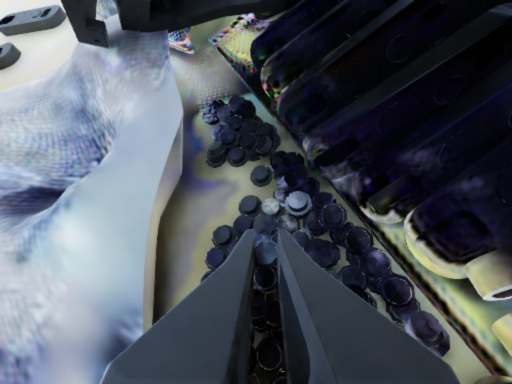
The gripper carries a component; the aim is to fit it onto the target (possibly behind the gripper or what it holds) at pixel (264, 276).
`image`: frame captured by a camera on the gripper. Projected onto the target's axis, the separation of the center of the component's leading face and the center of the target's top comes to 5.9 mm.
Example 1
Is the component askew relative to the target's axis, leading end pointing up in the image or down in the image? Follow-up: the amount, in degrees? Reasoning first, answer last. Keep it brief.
Leading end at (265, 253)
10 mm back along its center line: (266, 252)
If it were straight, that would be at (260, 247)
The difference has a component of 4.4 px down in the image
At about 2.4 px/mm, that's 4.4 / 2.4 = 1.8 mm
Its back end leans asin(1.8 / 10) = 10° that way, so its leading end points up in the image
So: up, 10°

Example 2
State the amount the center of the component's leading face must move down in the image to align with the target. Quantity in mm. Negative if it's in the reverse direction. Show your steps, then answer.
Leading end at (265, 253), target at (264, 276)
Gap along the axis ≈ 5.9 mm
Pushed straight on, it lands at (268, 256)
Its miss has a component of 19.6 px up in the image
Scale that way ≈ 2.22 px/mm
Offset = 19.6 / 2.22 = 8.8 mm
So: 8.8

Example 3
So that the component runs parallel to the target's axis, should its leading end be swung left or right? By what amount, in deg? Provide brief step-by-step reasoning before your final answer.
Leading end at (265, 253)
10 mm back along its center line: (266, 252)
If it were straight, that would be at (260, 247)
The difference has a component of 5.5 px right
At about 2.38 px/mm, that's 5.5 / 2.38 = 2.3 mm
Its back end leans asin(2.3 / 10) = 13° that way, so its leading end points left
So: right, 13°

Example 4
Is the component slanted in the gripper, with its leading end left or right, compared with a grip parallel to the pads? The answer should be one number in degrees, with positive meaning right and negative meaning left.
-1
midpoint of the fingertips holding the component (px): (266, 240)
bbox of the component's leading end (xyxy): [250, 239, 280, 268]
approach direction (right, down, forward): [0.23, 0.44, 0.87]
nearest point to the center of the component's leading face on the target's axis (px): (261, 274)
